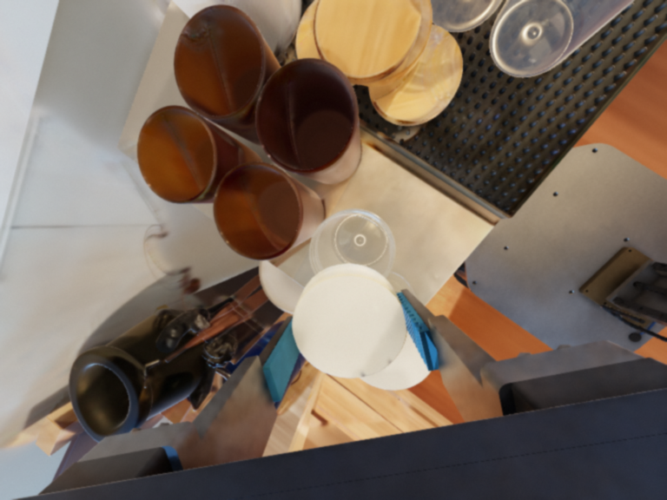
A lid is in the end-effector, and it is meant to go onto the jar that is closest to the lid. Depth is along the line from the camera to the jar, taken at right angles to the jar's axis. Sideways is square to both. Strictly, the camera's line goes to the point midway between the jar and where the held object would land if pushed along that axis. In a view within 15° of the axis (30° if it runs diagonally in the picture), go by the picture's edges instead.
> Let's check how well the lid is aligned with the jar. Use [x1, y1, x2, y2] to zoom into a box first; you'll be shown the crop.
[240, 170, 560, 490]
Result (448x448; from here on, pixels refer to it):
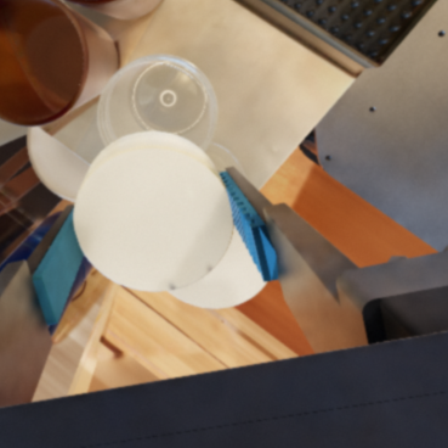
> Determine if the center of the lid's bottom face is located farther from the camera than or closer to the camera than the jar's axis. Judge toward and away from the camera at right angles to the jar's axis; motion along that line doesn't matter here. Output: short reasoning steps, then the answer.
Leading end at (152, 197), jar at (153, 119)
Gap along the axis ≈ 13.3 mm
Pushed straight on, it lands at (155, 186)
Its miss has a component of 60.2 px farther from the camera
Scale that way ≈ 2.02 px/mm
Offset = 60.2 / 2.02 = 29.8 mm
Final answer: farther
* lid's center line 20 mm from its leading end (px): (152, 222)
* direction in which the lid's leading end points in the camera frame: [0.05, -0.21, 0.98]
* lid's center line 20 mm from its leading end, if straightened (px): (145, 219)
